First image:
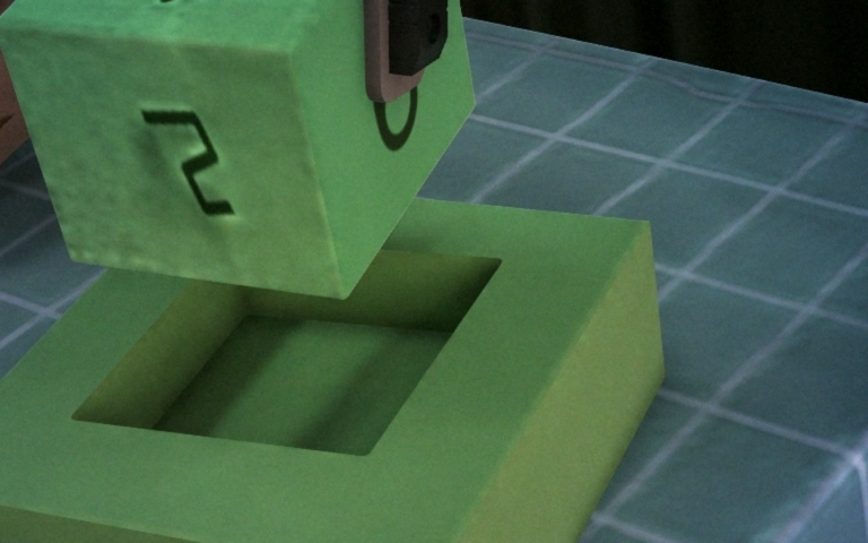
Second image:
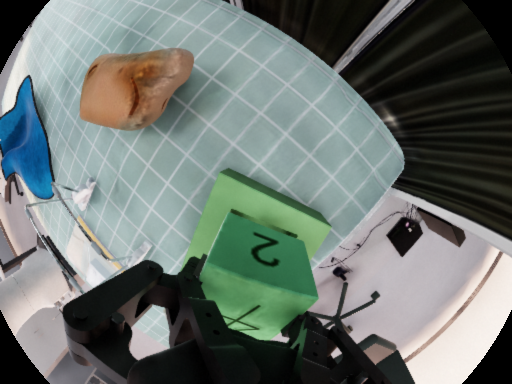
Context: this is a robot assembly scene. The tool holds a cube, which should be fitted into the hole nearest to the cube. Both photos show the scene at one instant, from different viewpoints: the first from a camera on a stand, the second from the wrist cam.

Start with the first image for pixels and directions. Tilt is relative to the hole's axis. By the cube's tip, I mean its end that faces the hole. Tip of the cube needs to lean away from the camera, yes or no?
No
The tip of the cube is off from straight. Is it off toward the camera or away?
away
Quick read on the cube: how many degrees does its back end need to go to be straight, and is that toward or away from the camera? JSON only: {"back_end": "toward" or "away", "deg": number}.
{"back_end": "away", "deg": 7}
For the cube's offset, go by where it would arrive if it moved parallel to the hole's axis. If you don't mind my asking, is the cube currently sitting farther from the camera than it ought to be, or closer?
farther
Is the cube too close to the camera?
No.
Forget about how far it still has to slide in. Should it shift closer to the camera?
Yes
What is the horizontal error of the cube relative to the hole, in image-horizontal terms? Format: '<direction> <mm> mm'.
right 4.1 mm
